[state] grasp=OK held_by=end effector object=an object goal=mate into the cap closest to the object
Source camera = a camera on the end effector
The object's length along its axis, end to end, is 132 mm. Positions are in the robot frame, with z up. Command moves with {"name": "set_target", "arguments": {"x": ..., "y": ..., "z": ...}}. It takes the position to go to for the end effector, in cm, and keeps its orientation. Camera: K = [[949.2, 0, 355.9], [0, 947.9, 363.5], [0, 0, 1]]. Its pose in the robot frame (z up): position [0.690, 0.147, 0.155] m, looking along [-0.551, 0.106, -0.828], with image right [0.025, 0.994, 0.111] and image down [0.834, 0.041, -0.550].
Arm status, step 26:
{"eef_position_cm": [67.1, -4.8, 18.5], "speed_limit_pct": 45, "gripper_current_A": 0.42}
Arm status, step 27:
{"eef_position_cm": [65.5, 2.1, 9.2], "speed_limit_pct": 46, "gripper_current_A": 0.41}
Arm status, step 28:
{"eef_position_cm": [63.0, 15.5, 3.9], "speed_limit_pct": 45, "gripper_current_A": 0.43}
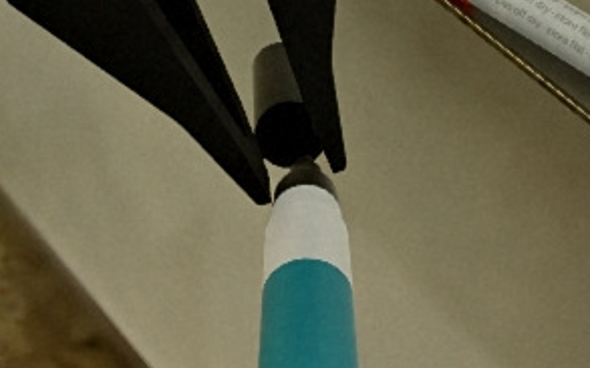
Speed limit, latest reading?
45%
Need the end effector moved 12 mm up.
{"name": "set_target", "arguments": {"x": 63.0, "y": 15.5, "z": 5.1}}
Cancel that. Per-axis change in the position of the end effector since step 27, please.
[-2.5, 13.4, -5.3]
